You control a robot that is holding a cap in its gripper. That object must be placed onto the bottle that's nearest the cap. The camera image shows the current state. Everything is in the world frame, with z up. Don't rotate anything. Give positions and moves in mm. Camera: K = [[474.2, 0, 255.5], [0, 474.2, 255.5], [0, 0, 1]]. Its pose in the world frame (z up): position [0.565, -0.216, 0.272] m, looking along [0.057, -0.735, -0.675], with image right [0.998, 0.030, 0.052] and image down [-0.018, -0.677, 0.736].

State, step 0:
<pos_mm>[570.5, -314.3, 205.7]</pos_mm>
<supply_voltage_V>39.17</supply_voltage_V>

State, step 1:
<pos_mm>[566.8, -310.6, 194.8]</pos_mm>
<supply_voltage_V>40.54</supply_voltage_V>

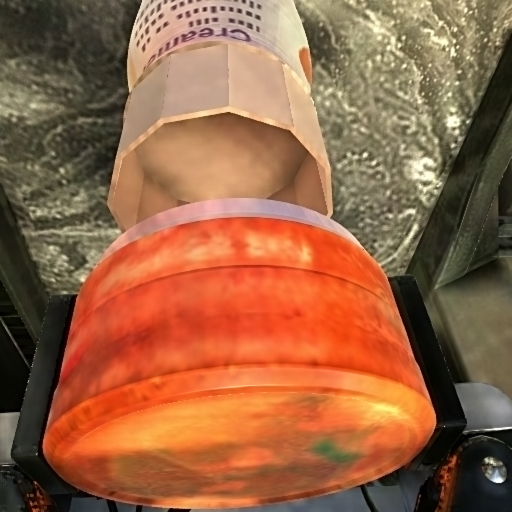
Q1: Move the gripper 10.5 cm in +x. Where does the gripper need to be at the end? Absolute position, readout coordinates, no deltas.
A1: [671.8, -310.6, 194.8]
